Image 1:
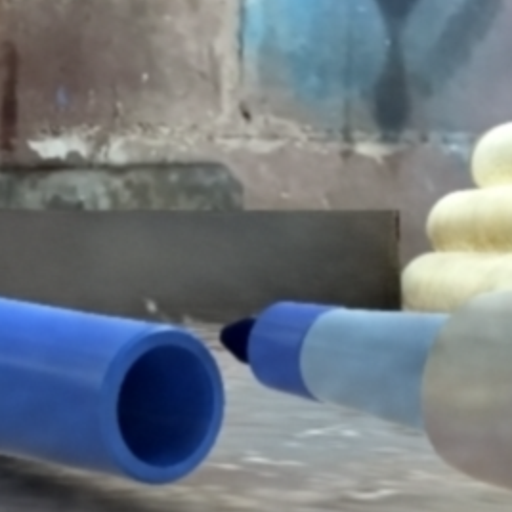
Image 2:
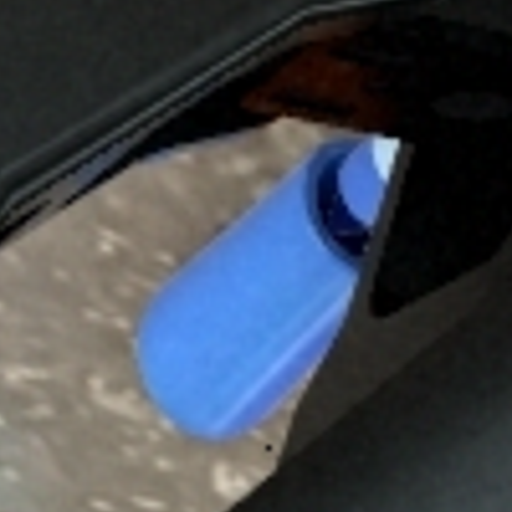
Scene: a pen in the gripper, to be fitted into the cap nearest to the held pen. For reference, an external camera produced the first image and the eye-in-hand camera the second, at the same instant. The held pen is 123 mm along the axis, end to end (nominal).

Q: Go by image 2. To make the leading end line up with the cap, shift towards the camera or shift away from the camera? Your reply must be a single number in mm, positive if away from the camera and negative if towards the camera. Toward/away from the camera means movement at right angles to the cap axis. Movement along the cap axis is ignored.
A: 7.6
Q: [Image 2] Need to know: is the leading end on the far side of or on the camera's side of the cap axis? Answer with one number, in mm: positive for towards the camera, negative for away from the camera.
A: 7.6
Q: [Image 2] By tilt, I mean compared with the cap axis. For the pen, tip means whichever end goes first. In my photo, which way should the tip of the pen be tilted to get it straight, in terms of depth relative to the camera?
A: Away from the camera
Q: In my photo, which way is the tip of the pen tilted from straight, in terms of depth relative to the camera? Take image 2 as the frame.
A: Toward the camera
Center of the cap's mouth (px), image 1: (166, 406)
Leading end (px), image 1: (225, 335)
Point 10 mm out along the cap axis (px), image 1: (244, 420)
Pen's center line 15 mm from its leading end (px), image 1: (353, 359)
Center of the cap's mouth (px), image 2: (364, 205)
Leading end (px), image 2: (334, 227)
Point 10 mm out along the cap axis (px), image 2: (413, 158)
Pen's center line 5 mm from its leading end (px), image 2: (361, 201)
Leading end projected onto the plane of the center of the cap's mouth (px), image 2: (317, 244)
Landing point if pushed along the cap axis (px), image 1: (198, 333)
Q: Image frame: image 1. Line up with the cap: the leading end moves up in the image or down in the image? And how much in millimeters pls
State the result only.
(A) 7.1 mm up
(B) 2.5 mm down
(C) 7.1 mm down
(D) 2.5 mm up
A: C
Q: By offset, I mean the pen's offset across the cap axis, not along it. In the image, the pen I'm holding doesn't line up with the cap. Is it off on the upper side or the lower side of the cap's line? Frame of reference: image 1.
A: upper
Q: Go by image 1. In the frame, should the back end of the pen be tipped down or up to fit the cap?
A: up
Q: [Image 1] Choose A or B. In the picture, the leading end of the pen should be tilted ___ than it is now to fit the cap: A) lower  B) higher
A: A
